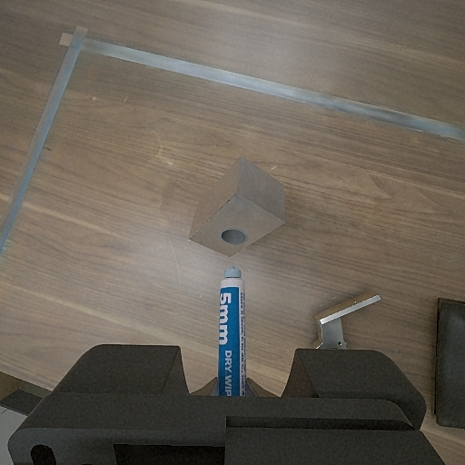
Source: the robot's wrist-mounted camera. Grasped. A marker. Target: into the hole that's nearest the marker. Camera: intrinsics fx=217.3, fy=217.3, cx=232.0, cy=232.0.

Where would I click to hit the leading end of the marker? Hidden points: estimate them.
[232, 265]

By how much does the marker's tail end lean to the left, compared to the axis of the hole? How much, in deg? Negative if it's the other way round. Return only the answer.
-6

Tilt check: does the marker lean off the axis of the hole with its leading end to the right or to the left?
left

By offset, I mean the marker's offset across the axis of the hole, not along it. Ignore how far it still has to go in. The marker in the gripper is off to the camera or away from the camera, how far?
To the camera, 7 mm.

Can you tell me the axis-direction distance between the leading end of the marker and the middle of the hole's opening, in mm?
31 mm

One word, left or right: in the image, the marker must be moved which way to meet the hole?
left

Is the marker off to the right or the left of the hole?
It's off to the right.

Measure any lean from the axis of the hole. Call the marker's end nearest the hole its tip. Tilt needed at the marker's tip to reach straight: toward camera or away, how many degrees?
Away, 10°

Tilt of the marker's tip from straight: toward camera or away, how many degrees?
Toward, 10°

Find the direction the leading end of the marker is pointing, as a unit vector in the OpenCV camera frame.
[0.00, -0.90, 0.43]

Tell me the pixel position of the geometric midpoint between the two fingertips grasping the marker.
[231, 383]

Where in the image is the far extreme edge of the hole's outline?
[232, 243]

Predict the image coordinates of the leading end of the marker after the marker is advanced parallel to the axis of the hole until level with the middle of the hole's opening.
[236, 232]

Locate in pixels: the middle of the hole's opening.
[233, 237]
